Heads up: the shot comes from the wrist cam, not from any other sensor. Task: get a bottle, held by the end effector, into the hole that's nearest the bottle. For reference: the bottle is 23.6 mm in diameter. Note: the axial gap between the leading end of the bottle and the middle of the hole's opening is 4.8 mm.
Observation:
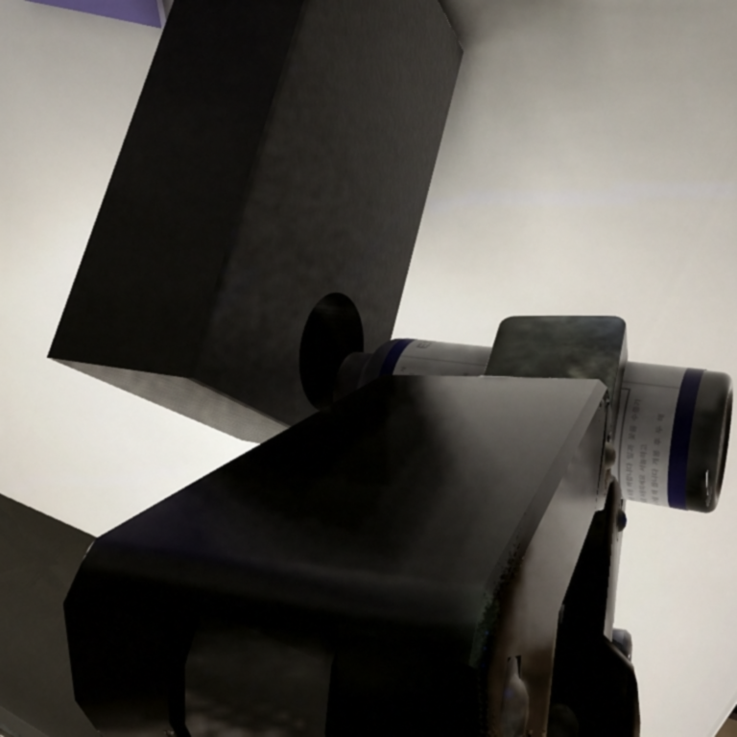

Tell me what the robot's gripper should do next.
Move the bottle 7.2 mm toward the top of the picture and 1.6 mm toward the viewer. Then slide it straight in.
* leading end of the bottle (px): [353, 390]
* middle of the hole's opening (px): [333, 352]
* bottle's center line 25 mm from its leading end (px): [467, 406]
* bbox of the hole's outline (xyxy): [299, 292, 363, 412]
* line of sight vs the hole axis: 58°
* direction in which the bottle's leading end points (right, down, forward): [-0.88, -0.11, 0.47]
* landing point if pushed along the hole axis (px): [333, 387]
